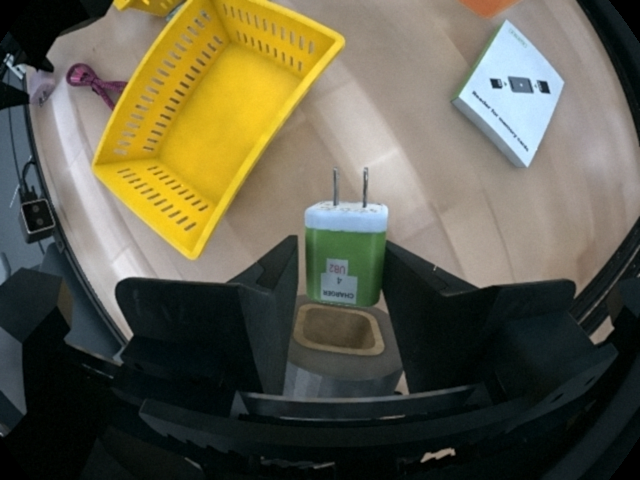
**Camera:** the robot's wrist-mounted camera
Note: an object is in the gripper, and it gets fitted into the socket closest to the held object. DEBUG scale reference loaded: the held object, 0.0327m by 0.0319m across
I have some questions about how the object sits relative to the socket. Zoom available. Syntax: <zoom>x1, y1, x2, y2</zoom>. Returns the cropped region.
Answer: <zoom>160, 110, 480, 430</zoom>
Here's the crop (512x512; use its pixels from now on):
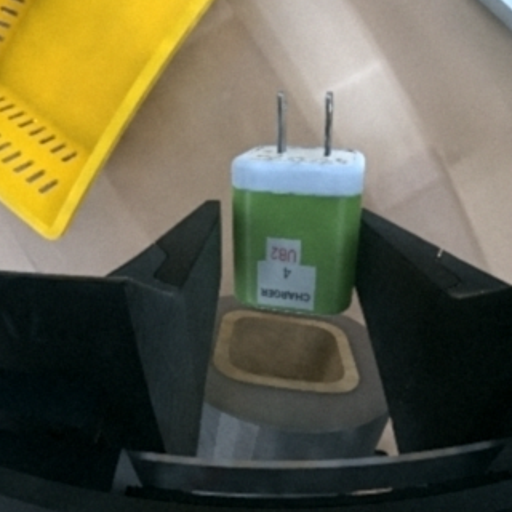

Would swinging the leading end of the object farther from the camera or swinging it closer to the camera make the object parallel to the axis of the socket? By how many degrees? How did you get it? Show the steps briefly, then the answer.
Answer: If it were straight, the object would be seen about 67° from end-on
It's seen about 63° from end-on
Its tail end leans 67 - 63 = 4° closer to the camera, so its leading end points farther from the camera
=> Closer, 4°

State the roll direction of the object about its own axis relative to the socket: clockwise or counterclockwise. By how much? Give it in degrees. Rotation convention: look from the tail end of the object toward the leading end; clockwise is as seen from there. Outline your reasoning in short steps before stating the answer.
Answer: Across its leading end, its midline runs from (244, 282) to (351, 294)
Matched to the socket, that would run from (242, 287) to (351, 288)
So it's rolled about 13° clockwise
=> Clockwise, 13°

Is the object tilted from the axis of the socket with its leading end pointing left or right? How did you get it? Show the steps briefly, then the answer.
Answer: Leading end at (297, 288)
50 mm back along its center line: (303, 114)
If it were straight, that would be at (331, 116)
The difference has a component of 27.4 px left
At about 3.78 px/mm, that's 27.4 / 3.78 = 7.2 mm
Its tail end leans asin(7.2 / 50) = 8° that way, so its leading end points right
=> Right

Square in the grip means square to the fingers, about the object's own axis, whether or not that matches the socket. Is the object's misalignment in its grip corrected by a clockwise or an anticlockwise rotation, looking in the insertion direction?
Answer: Anticlockwise

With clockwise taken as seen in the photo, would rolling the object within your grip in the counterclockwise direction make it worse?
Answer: No

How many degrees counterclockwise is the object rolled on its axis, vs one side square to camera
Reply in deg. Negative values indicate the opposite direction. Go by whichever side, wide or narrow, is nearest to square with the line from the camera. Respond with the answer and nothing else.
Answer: -9

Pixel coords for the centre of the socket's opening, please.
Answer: (286, 347)

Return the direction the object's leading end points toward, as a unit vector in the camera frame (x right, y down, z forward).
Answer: [0.00, 0.96, 0.28]

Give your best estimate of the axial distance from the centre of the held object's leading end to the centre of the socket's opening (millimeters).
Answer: 20.6 mm

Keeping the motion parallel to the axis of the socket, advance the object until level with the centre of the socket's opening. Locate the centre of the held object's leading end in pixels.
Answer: (284, 347)
